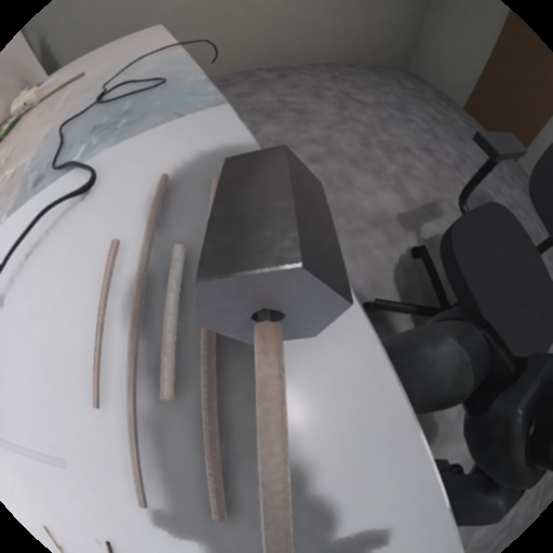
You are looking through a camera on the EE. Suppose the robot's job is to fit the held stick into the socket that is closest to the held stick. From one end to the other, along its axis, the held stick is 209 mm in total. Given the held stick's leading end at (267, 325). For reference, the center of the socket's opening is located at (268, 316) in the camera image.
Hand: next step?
Tilt the held stick's back end 6° toward the viewer, pivoting on its leading end. Then guide it straight in.
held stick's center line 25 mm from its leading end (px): (271, 425)
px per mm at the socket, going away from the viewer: 1.7
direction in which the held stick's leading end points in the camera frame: [-0.04, -0.87, 0.49]
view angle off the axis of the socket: 64°
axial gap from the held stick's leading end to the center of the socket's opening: 2.2 mm
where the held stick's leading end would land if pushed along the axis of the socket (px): (267, 317)
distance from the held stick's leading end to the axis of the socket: 0.6 mm
